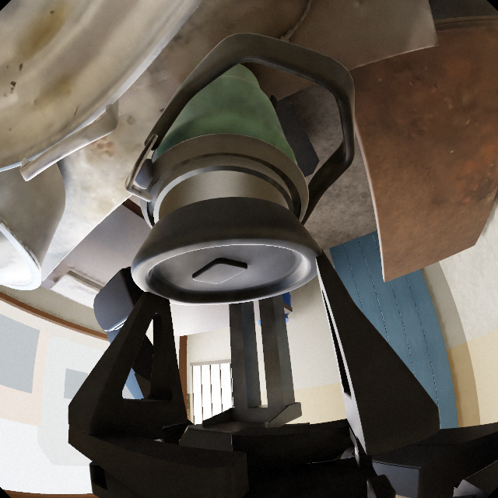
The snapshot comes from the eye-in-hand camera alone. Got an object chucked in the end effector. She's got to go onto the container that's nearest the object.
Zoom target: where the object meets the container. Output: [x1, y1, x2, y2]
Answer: [70, 100, 340, 370]
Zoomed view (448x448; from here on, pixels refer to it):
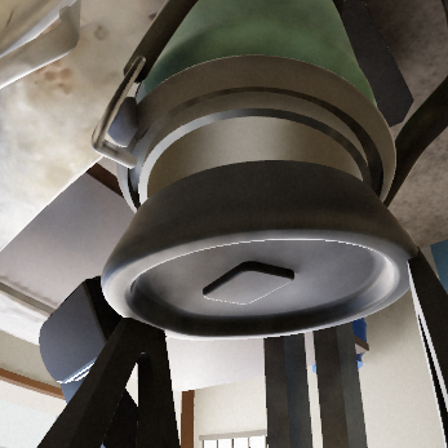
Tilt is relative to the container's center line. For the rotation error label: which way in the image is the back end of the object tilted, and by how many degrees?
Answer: Right, 3°
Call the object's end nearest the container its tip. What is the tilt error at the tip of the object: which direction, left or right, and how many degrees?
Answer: Left, 3°
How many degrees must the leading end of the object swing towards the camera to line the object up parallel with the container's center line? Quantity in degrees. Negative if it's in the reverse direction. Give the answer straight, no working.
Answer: -7
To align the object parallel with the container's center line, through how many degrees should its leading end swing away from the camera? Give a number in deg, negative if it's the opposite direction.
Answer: +7
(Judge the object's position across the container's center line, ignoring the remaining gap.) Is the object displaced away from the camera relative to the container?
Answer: Yes
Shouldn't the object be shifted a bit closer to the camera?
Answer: Yes
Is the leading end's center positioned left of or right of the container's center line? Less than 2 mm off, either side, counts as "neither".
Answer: neither
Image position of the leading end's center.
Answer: (254, 241)
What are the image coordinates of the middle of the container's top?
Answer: (255, 204)
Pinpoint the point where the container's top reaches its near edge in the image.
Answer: (256, 107)
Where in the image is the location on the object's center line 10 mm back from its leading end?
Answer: (256, 272)
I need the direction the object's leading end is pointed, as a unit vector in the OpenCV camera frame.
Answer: [-0.11, -0.89, 0.43]
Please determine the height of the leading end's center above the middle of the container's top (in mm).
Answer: 8.3
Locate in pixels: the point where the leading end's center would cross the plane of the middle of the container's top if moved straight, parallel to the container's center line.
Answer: (254, 219)
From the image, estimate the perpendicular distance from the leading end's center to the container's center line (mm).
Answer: 7.0
